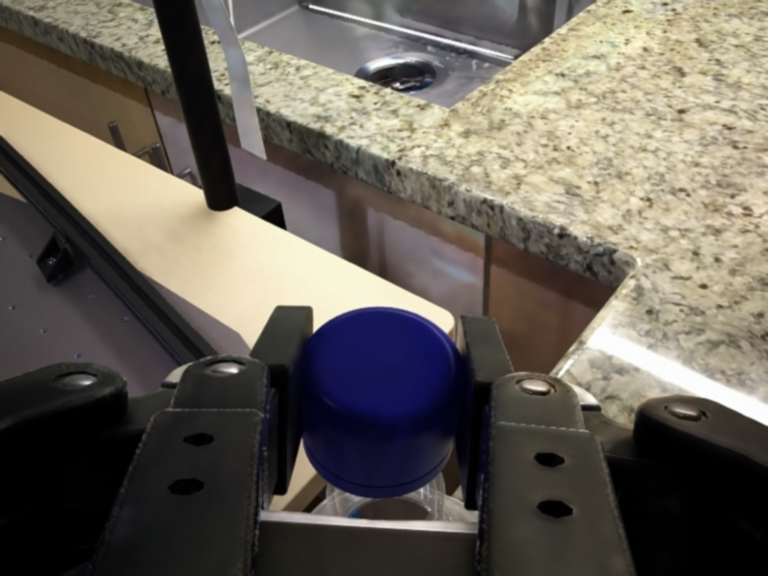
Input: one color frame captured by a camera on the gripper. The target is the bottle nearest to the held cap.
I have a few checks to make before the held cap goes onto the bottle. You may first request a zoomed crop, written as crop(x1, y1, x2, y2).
crop(220, 276, 520, 576)
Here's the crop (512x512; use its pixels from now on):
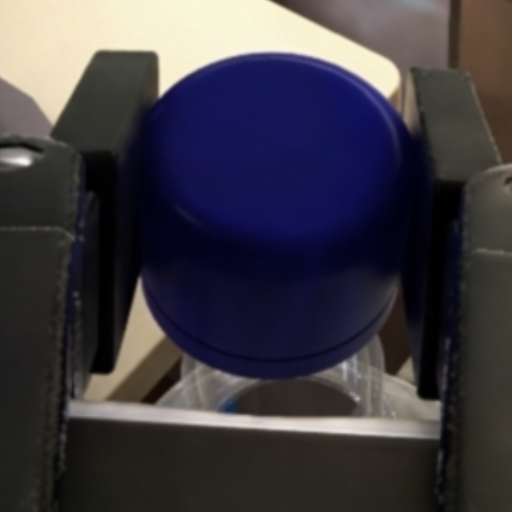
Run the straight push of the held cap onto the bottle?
Not yet. Swing the held cap's back end 6° left, pivoting on its bottom. Move the held cap 3 mm closer to the camera. Then guide it straight on.
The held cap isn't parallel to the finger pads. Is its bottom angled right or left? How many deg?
0°
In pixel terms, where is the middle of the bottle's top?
(282, 364)
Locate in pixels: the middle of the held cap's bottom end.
(269, 265)
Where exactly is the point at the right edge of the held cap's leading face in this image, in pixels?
(396, 257)
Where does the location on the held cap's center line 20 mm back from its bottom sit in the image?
(275, 154)
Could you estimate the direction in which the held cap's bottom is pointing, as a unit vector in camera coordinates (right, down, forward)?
[-0.04, 0.72, 0.69]
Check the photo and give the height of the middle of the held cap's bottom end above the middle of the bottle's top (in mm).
17 mm
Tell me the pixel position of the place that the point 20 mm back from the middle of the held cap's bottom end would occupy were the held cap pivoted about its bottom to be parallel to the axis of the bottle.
(255, 153)
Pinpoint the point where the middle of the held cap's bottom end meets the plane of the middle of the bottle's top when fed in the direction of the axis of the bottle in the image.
(279, 346)
